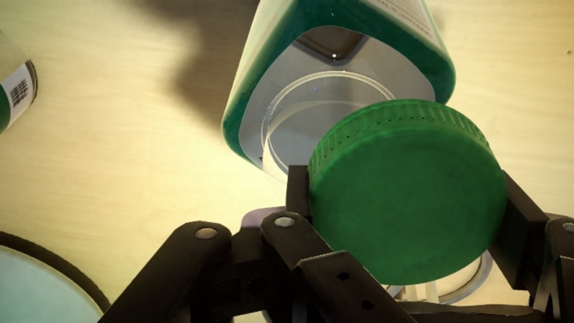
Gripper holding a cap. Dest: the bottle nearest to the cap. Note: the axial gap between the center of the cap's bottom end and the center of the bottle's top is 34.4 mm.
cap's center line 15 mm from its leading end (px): [405, 211]
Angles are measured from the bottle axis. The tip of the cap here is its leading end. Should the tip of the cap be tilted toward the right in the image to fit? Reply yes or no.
yes
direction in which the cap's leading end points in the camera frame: [0.04, -0.53, 0.85]
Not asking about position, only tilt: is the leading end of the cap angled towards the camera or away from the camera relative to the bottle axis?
away
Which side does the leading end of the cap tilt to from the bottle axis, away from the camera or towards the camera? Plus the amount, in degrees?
away, 4°
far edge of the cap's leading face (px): [401, 251]
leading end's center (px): [397, 182]
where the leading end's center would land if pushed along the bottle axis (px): [387, 125]
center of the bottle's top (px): [333, 139]
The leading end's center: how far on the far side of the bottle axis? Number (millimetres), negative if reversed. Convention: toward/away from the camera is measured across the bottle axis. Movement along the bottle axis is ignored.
-4.1
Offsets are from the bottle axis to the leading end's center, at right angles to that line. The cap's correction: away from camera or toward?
Away from the camera.
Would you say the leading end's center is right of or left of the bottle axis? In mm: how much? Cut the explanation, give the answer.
right, 21.0 mm
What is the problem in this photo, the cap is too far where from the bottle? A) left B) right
B
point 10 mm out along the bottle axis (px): [333, 154]
